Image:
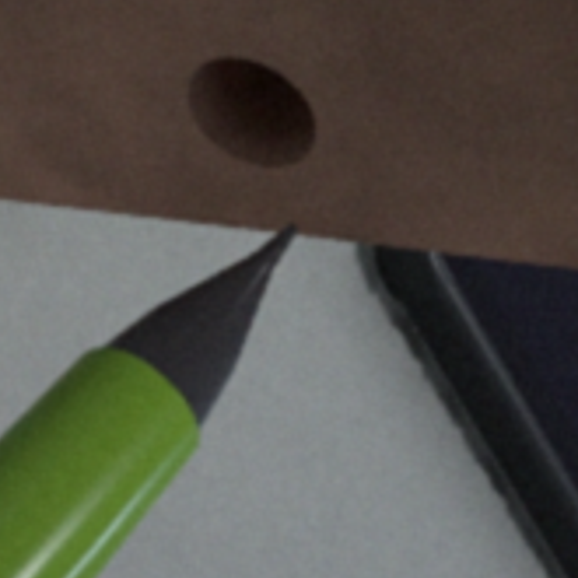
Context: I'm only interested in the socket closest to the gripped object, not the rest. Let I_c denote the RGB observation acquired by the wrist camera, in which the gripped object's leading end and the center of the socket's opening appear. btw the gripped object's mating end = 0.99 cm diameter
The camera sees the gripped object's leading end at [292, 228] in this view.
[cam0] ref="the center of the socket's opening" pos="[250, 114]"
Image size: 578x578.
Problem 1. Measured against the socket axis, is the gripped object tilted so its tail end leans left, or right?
Left
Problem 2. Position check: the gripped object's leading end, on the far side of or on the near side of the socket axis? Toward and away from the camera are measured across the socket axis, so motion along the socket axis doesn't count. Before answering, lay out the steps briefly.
Leading end at [292, 228], socket at [250, 114]
Gap along the axis ≈ 8.5 mm
Pushed straight in, it lands at [341, 149]
Its miss has a component of 17.6 px to the near side
Scale that way ≈ 9.21 px/mm
Offset = 17.6 / 9.21 = 1.9 mm
=> Near side
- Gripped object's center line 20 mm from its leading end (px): [128, 414]
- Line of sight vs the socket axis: 49°
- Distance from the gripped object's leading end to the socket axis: 7.3 mm
